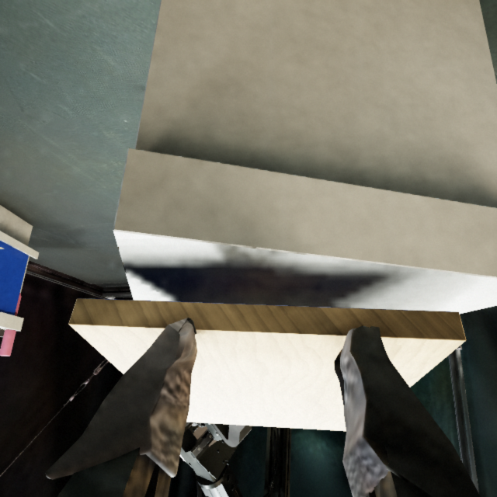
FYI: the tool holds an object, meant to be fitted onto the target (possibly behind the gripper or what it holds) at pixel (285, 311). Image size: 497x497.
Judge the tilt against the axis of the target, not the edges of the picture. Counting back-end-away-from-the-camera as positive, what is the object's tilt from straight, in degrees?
-14 degrees
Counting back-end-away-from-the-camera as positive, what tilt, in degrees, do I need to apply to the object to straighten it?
14 degrees
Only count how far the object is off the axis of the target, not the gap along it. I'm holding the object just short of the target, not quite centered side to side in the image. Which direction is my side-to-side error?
Leftward.
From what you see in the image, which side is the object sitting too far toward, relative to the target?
The left
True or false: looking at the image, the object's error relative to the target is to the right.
False
